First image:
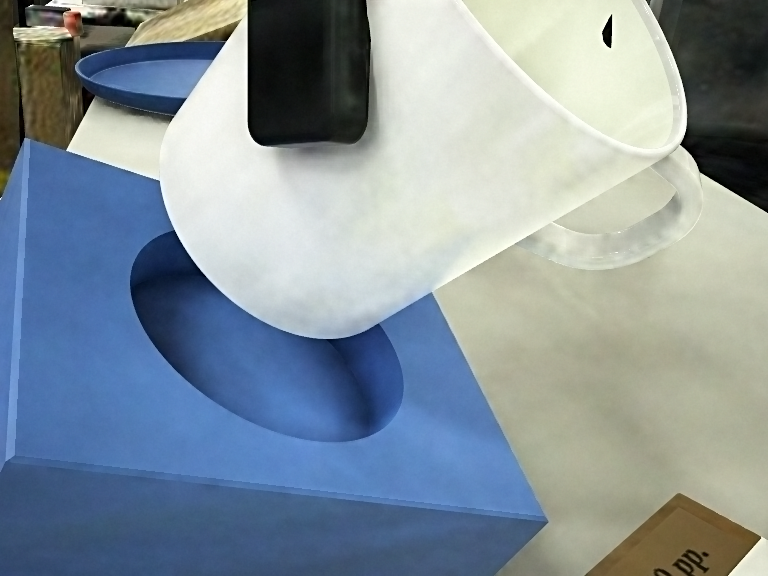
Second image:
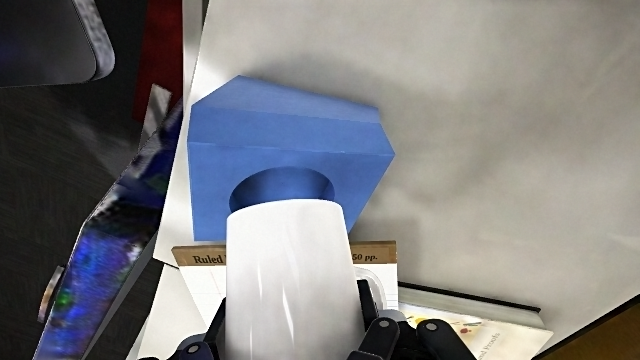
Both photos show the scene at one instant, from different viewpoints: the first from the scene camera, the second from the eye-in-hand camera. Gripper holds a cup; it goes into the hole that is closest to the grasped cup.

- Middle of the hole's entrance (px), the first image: (276, 324)
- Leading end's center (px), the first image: (290, 211)
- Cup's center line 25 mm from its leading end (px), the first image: (355, 151)
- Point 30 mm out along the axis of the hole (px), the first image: (340, 225)
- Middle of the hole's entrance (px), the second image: (283, 202)
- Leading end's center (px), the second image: (285, 214)
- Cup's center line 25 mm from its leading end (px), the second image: (289, 258)
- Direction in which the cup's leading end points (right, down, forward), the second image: [-0.13, -0.94, 0.32]
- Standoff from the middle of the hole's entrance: 21.1 mm
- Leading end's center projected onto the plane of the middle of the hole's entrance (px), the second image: (281, 187)
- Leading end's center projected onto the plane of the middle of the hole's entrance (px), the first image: (250, 277)
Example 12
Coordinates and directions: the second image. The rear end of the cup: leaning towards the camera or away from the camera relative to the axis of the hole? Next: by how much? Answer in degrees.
21° away
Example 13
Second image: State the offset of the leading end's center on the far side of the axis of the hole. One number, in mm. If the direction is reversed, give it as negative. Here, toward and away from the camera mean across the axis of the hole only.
-16.0
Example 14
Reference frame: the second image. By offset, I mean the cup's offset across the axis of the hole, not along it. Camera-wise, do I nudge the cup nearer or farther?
farther
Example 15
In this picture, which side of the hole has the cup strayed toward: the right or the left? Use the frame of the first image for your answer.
It has strayed toward the left.
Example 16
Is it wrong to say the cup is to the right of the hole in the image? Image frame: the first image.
Yes
